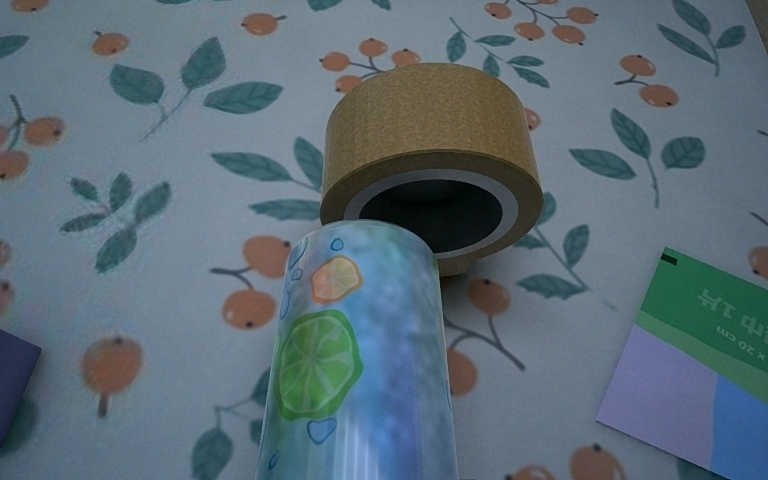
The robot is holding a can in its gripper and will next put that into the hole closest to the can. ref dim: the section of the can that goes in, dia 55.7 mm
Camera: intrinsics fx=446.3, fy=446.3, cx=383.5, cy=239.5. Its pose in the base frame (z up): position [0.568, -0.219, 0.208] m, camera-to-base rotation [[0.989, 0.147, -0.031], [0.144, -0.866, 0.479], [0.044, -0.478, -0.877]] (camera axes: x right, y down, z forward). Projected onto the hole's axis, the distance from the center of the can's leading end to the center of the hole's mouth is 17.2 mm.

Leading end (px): (362, 259)
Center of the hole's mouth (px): (429, 221)
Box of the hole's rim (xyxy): [358, 179, 502, 253]
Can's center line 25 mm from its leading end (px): (361, 319)
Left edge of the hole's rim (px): (358, 223)
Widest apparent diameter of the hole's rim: 145 px
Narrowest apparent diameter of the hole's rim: 74 px
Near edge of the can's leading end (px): (356, 216)
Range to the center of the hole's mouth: 18.0 cm
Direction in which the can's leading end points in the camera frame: [-0.01, -0.80, 0.60]
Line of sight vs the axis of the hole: 59 deg
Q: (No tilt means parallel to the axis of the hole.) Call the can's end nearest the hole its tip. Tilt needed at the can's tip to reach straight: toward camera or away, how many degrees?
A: Toward, 8°
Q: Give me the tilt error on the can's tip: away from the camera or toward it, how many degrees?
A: Away from the camera, 8°
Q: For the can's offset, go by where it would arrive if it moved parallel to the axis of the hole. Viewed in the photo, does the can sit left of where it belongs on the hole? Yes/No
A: Yes
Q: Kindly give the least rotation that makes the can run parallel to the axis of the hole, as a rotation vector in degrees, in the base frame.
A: [8, 1, 0]
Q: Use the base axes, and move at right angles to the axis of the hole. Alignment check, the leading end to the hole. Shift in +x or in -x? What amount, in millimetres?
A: 26 mm +x
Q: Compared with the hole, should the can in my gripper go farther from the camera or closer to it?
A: It should go farther from the camera.
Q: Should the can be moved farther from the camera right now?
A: Yes
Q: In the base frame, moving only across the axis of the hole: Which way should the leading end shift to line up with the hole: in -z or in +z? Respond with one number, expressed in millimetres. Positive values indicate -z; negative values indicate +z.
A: 1
